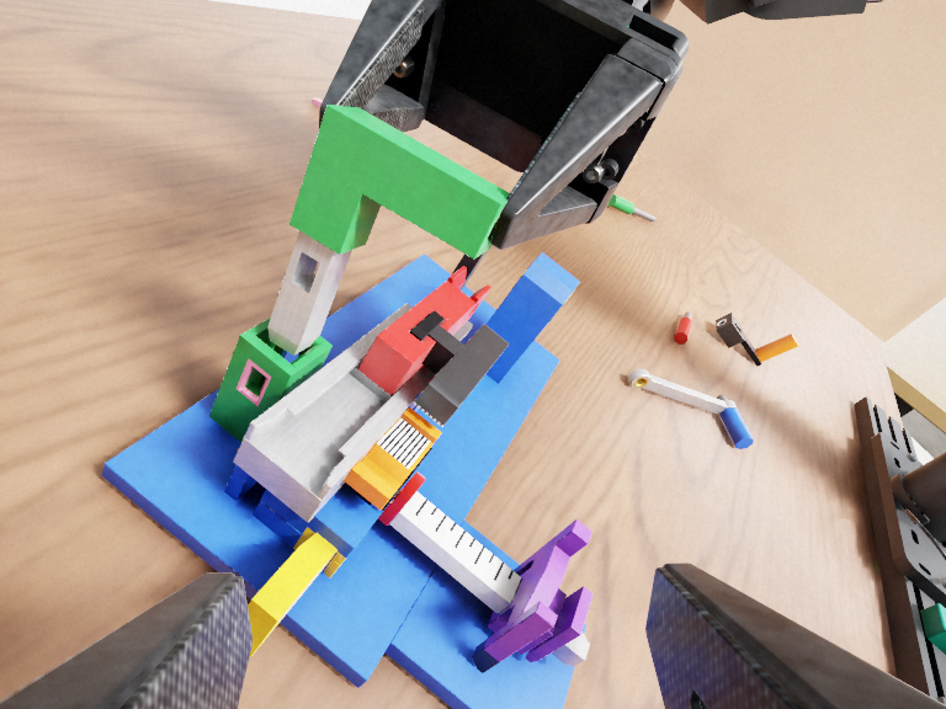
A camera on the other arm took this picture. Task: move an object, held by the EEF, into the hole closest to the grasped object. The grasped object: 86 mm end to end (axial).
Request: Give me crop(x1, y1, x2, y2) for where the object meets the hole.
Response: crop(200, 200, 380, 380)
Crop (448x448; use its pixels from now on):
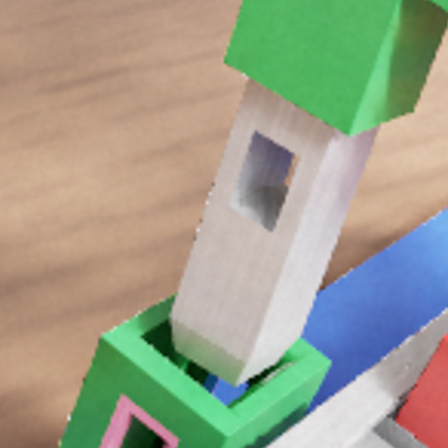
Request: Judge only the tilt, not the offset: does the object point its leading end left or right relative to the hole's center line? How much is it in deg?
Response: Right, 4 deg
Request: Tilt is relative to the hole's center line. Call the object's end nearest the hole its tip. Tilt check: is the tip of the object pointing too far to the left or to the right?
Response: right
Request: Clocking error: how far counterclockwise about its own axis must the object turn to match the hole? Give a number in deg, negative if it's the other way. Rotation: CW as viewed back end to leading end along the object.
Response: -1
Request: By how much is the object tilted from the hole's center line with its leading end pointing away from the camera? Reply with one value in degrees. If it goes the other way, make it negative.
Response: -10
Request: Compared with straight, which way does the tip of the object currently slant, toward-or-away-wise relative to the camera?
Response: Toward the camera
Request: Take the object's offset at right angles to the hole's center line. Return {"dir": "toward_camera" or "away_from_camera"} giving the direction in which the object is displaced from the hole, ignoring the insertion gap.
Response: {"dir": "toward_camera"}
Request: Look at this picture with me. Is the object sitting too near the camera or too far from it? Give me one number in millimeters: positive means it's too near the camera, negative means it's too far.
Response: +3.3 mm
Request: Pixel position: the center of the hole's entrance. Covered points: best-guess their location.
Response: (221, 348)
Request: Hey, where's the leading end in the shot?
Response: (225, 357)
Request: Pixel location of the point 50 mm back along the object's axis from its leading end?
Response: (330, 62)
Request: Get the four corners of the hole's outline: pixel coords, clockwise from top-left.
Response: (143, 337), (215, 294), (296, 359), (229, 406)
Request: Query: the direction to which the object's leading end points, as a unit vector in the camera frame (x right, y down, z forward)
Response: [-0.42, 0.79, 0.45]
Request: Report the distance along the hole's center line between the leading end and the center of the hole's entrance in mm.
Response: 1.8 mm
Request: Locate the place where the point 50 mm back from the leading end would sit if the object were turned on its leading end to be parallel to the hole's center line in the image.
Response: (343, 102)
